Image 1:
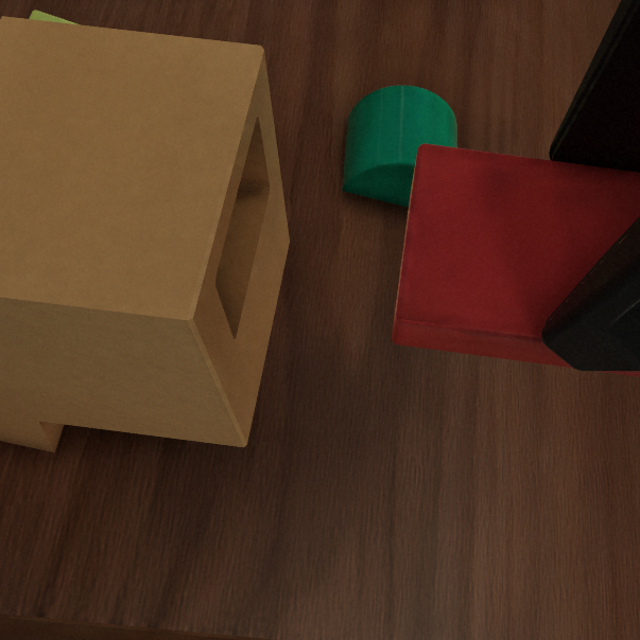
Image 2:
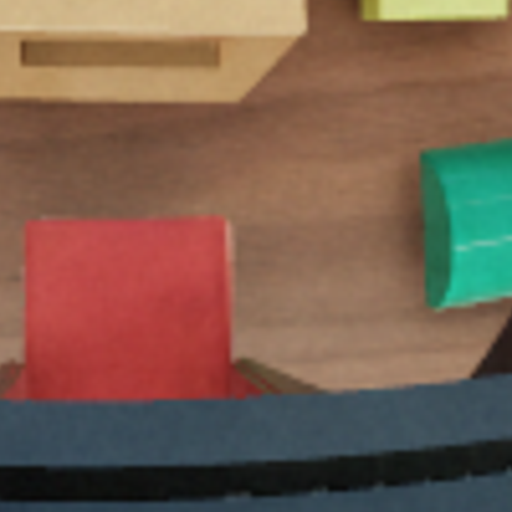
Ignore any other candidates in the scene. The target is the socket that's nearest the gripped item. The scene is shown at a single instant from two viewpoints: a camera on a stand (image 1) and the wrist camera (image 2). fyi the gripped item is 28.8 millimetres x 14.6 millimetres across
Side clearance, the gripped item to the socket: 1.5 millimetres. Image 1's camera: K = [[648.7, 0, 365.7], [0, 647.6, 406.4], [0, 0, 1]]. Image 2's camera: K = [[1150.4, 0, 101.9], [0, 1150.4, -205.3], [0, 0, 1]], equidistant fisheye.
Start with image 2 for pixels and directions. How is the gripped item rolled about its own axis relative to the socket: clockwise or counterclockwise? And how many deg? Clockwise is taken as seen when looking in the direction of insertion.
Counterclockwise, 13 deg

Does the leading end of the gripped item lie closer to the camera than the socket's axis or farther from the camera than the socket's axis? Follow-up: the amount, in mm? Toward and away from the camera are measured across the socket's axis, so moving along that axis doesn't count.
0 mm

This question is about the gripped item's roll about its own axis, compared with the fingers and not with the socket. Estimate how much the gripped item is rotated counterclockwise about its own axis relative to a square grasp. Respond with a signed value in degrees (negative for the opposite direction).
9

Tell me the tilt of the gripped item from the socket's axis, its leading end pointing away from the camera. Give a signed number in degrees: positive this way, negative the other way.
-2

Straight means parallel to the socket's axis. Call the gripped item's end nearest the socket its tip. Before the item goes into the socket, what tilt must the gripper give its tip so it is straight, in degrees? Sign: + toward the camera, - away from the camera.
-2°

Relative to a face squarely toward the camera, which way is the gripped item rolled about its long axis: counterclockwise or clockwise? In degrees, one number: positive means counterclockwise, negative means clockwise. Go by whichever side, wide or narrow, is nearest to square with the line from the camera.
7

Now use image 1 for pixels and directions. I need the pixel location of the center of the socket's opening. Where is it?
[246, 229]

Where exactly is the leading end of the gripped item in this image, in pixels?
[403, 246]

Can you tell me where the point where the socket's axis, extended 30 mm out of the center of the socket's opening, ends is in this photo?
[434, 252]

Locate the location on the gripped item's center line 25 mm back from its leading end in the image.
[559, 267]

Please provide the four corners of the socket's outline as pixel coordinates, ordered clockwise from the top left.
[258, 111], [270, 189], [234, 342], [214, 282]

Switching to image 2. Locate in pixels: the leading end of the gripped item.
[130, 220]

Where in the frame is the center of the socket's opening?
[126, 55]

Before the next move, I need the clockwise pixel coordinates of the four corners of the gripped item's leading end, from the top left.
[22, 219], [227, 214], [231, 220], [43, 225]

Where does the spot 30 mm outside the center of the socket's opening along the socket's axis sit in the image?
[127, 254]

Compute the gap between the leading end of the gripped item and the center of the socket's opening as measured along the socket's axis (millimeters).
25 mm

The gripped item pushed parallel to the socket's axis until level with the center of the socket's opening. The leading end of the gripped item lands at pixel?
[128, 55]

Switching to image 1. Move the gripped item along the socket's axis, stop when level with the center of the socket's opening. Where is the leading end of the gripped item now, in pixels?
[246, 228]

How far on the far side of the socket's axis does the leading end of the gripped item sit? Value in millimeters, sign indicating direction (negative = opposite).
0

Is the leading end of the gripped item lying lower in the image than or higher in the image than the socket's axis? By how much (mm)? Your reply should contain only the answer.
0 mm

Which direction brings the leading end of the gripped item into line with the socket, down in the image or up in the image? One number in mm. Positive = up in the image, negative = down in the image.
0

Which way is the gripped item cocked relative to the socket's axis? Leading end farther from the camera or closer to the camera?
Closer

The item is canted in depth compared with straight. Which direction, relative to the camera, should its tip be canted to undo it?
Away from the camera
